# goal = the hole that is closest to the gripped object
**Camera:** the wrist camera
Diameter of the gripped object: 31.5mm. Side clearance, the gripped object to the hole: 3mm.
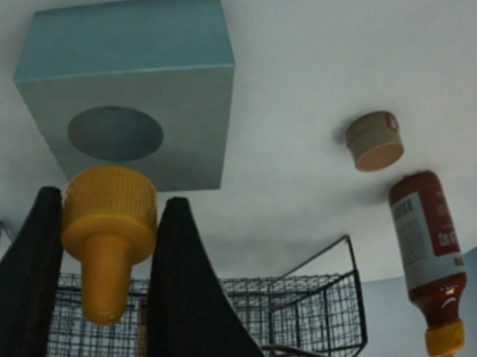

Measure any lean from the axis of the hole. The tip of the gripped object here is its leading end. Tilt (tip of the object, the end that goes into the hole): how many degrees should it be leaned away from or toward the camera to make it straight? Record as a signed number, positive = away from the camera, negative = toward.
-16°
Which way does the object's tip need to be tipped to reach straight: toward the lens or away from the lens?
Toward the lens, by 16°.
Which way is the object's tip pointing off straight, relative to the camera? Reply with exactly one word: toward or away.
away
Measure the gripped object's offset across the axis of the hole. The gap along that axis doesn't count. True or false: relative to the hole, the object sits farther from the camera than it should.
False
